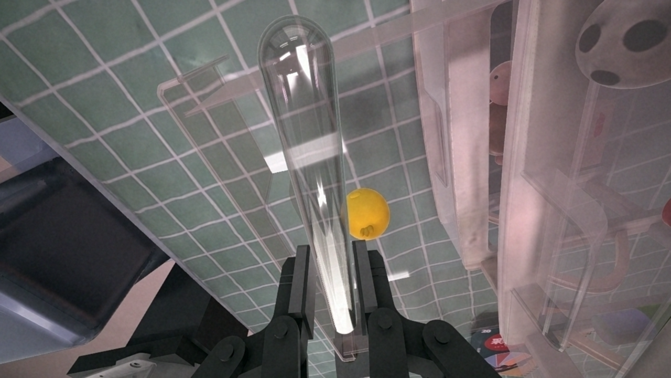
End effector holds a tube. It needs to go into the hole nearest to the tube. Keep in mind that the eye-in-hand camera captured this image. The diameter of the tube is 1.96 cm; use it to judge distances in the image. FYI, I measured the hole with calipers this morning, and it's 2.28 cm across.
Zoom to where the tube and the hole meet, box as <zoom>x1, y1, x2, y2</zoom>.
<zoom>260, 238, 400, 378</zoom>
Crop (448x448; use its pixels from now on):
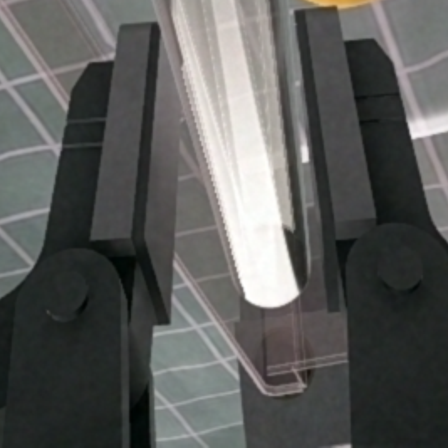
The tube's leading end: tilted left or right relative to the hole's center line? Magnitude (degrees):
right, 1°
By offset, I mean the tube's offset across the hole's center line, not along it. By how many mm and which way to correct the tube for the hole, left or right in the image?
1.9 mm left
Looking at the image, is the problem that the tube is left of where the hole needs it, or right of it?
It's right of it.
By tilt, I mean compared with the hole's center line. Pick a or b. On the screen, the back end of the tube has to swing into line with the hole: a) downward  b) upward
a
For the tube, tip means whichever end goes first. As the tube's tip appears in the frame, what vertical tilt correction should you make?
Tip tilted up
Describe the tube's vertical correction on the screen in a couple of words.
Move it up
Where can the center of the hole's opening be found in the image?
[283, 362]
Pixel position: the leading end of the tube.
[270, 264]
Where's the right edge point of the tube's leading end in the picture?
[311, 262]
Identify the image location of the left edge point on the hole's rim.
[255, 362]
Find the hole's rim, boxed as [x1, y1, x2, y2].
[255, 330, 311, 395]
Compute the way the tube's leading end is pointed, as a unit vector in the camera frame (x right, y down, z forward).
[0.09, 0.70, 0.71]
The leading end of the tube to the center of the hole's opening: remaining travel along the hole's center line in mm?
Hard to tell when looking along the axis: roughly 170 to 211 mm. A side view would help.
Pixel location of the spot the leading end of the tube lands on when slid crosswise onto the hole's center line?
[261, 213]
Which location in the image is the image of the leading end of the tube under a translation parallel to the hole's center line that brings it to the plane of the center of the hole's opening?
[289, 395]
